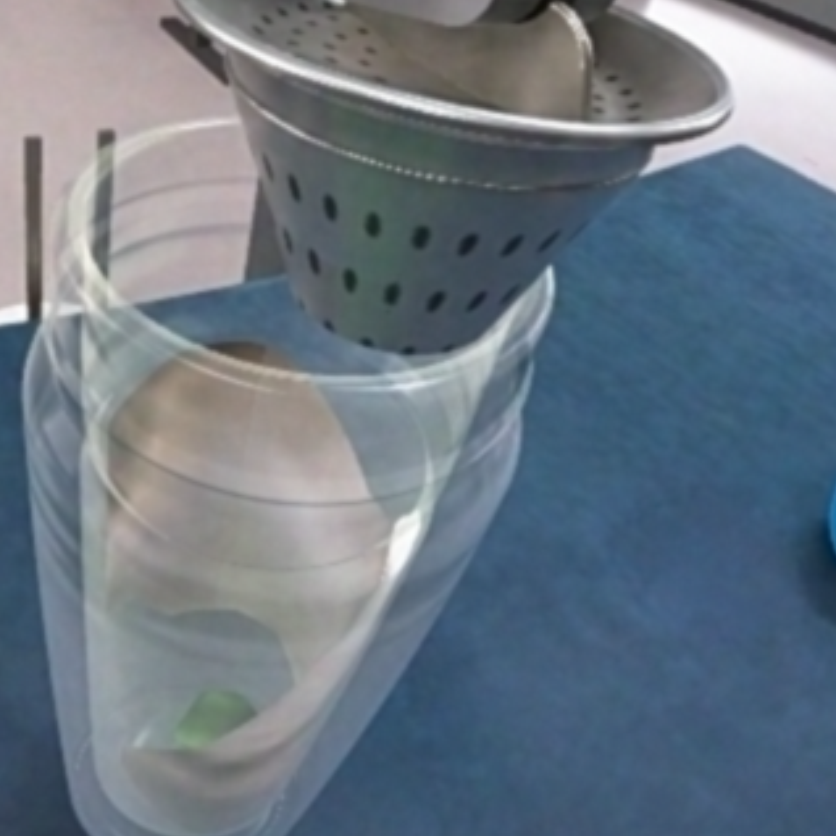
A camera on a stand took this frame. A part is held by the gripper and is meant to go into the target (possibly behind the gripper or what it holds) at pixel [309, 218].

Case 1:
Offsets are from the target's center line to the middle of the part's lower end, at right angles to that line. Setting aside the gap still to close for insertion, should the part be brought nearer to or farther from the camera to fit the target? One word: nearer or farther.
farther
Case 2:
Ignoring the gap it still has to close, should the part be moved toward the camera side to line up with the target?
No
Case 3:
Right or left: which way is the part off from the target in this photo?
It's off to the right.
